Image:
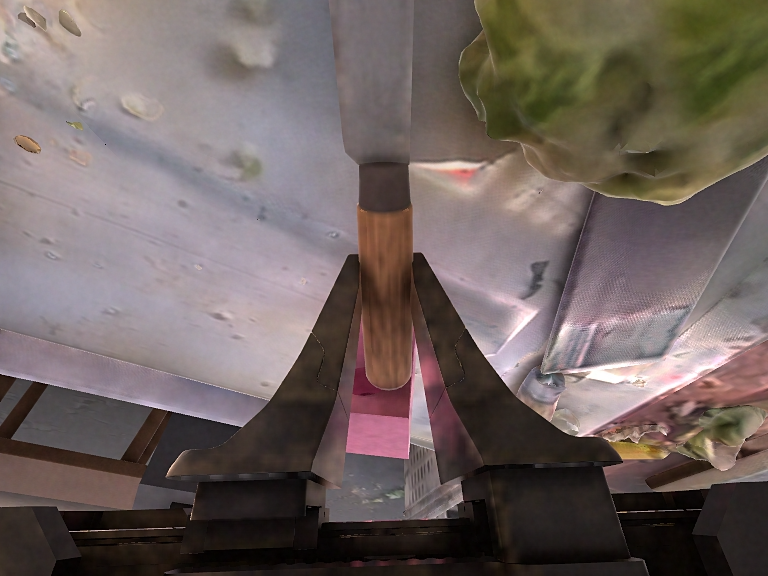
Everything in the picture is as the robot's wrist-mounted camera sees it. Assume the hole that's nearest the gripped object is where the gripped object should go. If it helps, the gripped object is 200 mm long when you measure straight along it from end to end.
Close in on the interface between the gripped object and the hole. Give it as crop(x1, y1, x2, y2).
crop(260, 210, 470, 420)
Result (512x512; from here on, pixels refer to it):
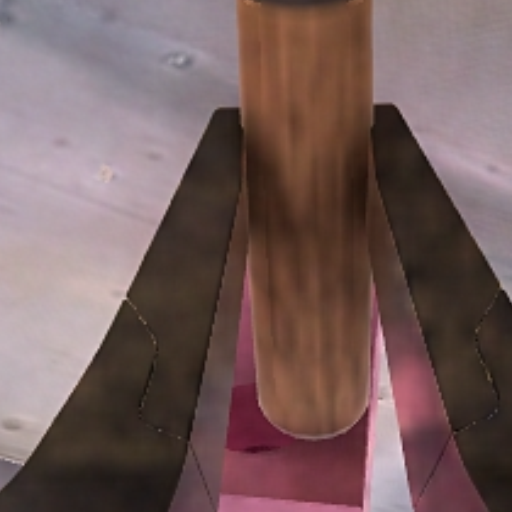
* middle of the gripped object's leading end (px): [314, 411]
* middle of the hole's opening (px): [255, 416]
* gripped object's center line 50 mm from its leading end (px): [309, 240]
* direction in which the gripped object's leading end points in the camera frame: [0.02, 0.72, 0.70]
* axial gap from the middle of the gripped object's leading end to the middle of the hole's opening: 2.5 mm
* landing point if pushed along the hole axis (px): [314, 419]
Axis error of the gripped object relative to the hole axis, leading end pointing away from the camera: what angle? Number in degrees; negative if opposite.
5
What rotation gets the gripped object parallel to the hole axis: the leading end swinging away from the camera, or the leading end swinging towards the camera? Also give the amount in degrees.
towards, 5 degrees
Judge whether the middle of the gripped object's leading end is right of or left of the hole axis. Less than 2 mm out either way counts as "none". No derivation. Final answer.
right
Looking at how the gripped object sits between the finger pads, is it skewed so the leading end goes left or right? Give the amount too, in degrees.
right, 1 degree
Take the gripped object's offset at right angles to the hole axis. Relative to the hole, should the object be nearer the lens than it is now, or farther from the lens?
Farther
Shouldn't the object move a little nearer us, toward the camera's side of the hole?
No
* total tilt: 5 degrees
